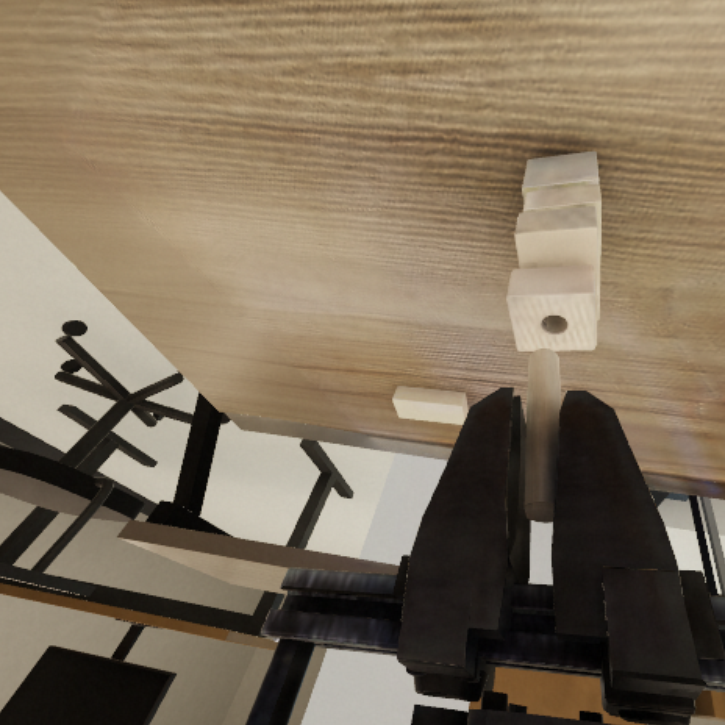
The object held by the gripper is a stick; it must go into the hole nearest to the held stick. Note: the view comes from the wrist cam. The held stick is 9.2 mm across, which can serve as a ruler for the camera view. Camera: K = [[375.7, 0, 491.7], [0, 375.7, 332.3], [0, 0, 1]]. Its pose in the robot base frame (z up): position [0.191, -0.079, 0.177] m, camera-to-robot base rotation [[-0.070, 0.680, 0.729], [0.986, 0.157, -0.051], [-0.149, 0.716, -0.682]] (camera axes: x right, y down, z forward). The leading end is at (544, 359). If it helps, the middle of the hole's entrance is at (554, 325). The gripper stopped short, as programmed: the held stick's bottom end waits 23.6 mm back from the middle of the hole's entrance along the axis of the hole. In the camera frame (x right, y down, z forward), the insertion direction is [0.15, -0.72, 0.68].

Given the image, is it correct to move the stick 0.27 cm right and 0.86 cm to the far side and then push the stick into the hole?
Not yet. Tilt the stick's back end 3° left and 7° to the far side, pivoting on its leading end. Then make that move, and slide it straight in.
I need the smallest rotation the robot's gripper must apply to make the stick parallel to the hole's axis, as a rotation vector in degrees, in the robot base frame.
[2, 7, 0]
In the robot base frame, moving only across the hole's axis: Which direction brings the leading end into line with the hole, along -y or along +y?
+y
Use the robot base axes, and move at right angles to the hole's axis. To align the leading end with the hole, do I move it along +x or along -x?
+x
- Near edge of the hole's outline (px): (555, 315)
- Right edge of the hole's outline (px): (567, 326)
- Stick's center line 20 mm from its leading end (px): (543, 409)
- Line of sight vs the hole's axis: 45°
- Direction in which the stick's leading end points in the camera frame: [0.11, -0.63, 0.77]
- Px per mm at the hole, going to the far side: 1.9
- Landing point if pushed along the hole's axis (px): (547, 307)
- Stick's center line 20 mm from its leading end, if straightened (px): (540, 415)
